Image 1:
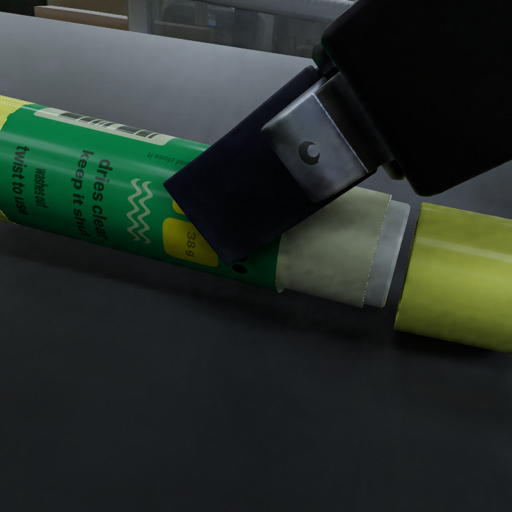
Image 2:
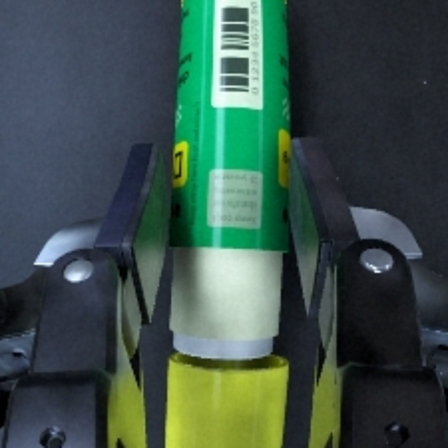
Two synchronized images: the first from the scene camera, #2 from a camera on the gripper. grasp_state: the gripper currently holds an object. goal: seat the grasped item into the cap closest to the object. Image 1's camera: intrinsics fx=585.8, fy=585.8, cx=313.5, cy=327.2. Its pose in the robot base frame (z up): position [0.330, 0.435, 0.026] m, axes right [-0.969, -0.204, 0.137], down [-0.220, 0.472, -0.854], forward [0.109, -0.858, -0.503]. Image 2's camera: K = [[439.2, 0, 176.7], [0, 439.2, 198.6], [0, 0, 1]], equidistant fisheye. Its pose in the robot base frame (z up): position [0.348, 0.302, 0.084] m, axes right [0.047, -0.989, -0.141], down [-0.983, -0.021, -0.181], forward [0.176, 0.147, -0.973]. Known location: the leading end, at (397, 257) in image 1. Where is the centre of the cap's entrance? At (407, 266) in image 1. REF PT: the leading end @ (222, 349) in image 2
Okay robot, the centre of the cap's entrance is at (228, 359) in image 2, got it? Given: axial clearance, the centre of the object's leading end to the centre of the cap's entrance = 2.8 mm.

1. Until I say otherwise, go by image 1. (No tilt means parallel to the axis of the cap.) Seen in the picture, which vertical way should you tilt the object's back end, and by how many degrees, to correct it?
Down, 3°

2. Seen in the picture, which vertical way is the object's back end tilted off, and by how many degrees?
Up, 3°

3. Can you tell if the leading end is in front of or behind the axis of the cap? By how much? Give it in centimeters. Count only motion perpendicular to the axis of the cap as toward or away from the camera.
0.2 cm in front

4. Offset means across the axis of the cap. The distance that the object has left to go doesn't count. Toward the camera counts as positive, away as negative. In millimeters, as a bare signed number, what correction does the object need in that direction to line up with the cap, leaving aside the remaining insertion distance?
-2

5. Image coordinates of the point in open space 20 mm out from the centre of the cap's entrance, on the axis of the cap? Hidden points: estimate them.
(325, 250)

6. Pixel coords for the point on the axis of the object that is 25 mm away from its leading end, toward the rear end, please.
(295, 231)

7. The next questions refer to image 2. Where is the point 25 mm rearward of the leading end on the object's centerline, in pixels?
(228, 250)

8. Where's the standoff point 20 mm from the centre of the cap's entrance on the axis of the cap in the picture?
(232, 282)

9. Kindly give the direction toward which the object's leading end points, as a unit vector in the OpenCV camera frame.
[-0.05, 0.99, -0.14]

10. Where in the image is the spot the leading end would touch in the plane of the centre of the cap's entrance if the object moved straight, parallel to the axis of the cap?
(222, 360)

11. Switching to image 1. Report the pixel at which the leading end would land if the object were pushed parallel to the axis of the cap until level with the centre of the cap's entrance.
(409, 259)
